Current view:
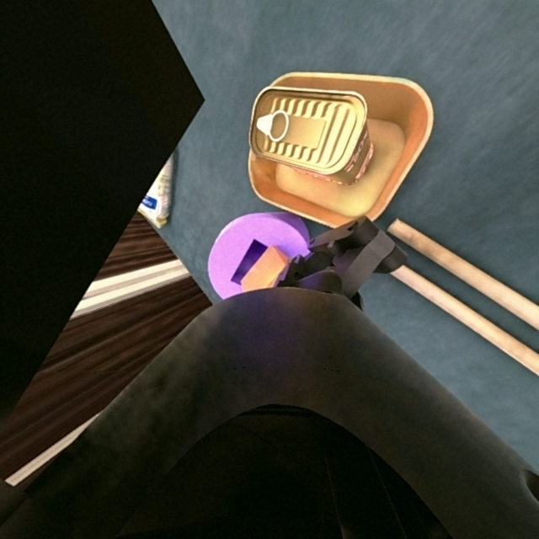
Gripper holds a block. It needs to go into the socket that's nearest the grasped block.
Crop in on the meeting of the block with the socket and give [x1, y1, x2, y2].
[200, 200, 340, 340]
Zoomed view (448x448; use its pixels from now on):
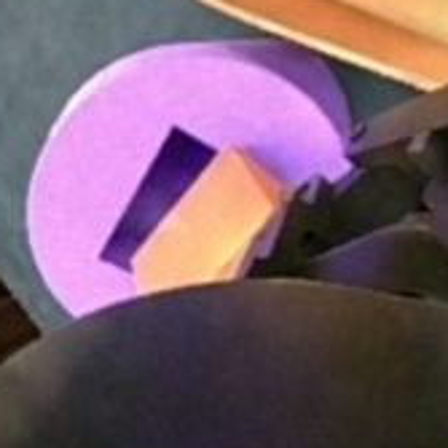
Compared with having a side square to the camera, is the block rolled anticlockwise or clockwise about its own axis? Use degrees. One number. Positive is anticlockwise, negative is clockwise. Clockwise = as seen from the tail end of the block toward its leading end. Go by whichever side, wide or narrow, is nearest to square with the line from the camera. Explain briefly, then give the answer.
Across its leading end, its midline runs from [184, 292] to [280, 182]
Square to the camera, that would run from [167, 275] to [295, 201]
So it's rolled about 22° anticlockwise
Answer: 22
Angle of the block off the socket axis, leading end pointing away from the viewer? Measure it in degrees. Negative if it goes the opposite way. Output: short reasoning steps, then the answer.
If it were straight, the block would be seen about 28° from end-on
It's seen about 32° from end-on
Its tail end leans 32 - 28 = 4° away from the viewer, so its leading end points toward the viewer
Answer: -4
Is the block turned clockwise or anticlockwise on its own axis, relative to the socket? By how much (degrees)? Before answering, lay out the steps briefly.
Across its leading end, its midline runs from [184, 292] to [280, 182]
Matched to the socket, that would run from [194, 296] to [271, 176]
So it's rolled about 10° clockwise
Answer: clockwise, 10°
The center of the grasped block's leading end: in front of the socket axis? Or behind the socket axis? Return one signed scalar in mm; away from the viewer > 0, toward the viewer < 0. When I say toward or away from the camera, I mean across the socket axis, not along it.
5.0
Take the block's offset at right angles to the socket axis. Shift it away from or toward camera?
Toward
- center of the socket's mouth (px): [198, 226]
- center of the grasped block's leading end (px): [231, 238]
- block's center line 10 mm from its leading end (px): [239, 252]
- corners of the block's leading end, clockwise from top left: [229, 140], [326, 219], [233, 321], [129, 259]
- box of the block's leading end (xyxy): [129, 140, 326, 321]
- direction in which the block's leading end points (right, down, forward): [-0.25, -0.43, 0.87]
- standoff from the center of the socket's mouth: 7.1 mm
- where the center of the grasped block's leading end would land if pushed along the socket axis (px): [228, 230]
